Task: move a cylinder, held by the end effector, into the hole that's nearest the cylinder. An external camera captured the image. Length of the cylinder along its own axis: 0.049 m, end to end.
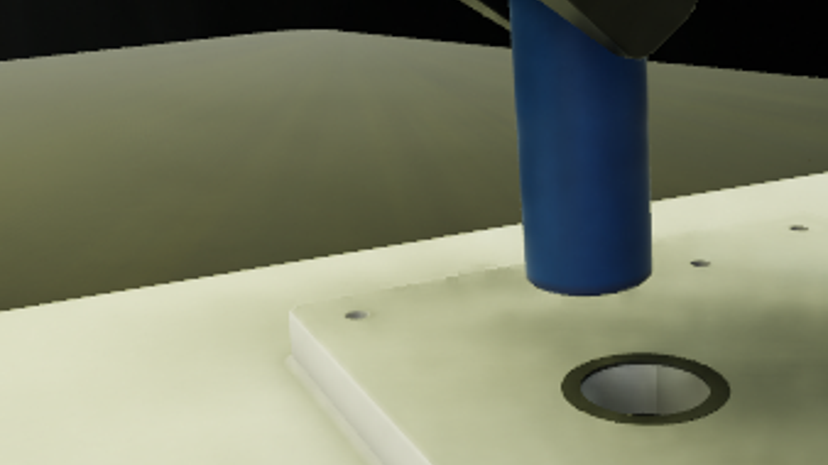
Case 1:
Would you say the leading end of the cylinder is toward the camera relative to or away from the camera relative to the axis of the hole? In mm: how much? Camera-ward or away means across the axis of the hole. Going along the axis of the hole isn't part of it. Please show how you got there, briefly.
Leading end at (589, 275), hole at (645, 386)
Gap along the axis ≈ 16.2 mm
Pushed straight in, it lands at (589, 392)
Its miss has a component of 6.8 px toward the camera
Scale that way ≈ 3.26 px/mm
Offset = 6.8 / 3.26 = 2.1 mm
Answer: 2.1 mm toward
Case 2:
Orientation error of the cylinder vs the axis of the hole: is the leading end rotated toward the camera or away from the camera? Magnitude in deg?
1° away
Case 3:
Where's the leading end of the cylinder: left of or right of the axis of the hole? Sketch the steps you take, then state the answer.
Leading end at (589, 275), hole at (645, 386)
Gap along the axis ≈ 16.2 mm
Pushed straight in, it lands at (589, 392)
Its miss has a component of 55.4 px left
Scale that way ≈ 7.63 px/mm
Offset = 55.4 / 7.63 = 7.3 mm
Answer: left
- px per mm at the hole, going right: 7.6
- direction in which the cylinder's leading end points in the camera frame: [0.05, 0.96, 0.27]
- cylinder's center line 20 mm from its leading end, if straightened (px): (588, 120)
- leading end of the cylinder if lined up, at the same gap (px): (646, 270)
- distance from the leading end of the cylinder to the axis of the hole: 7.5 mm
